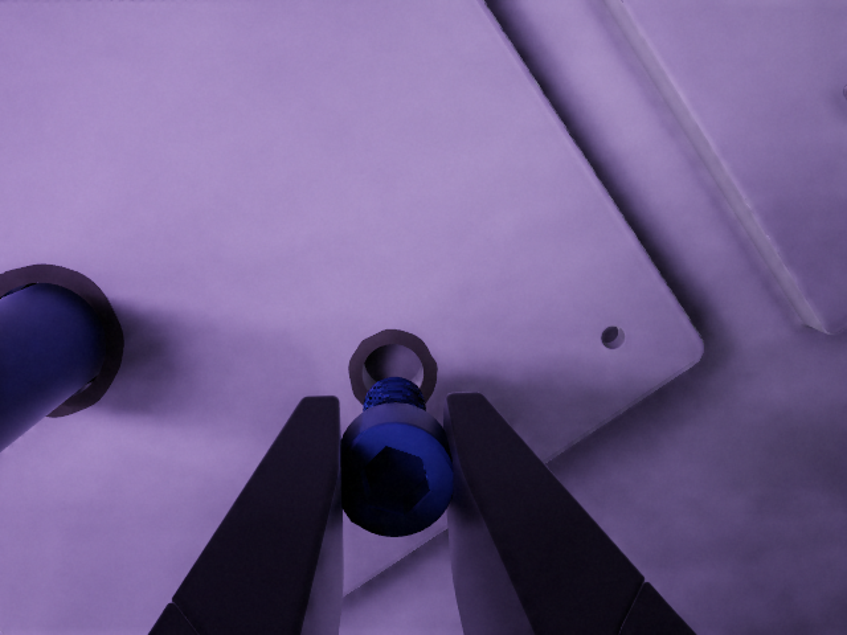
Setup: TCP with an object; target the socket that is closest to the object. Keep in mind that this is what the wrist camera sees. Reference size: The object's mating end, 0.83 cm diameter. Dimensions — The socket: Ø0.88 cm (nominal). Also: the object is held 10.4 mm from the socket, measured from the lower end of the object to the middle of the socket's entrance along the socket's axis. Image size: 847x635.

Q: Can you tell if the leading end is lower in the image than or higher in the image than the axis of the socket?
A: Lower

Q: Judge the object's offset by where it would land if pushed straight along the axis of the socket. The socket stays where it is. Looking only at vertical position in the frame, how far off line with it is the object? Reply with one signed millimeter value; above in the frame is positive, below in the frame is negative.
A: -1.7 mm

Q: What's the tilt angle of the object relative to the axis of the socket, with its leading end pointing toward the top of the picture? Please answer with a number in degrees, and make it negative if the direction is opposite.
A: -1

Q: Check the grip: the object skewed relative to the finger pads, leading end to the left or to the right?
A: Right

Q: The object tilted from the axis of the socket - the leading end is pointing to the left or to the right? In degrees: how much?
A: 0 deg
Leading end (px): (394, 405)
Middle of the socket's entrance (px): (392, 374)
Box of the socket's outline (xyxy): [362, 344, 423, 403]
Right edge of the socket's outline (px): (423, 373)
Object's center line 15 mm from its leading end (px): (394, 438)
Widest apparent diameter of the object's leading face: 62 px
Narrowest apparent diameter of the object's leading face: 59 px
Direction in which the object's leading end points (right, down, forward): [-0.03, -0.17, 0.98]
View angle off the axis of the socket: 14 deg
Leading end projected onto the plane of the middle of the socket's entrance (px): (394, 385)
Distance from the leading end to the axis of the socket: 1.7 mm
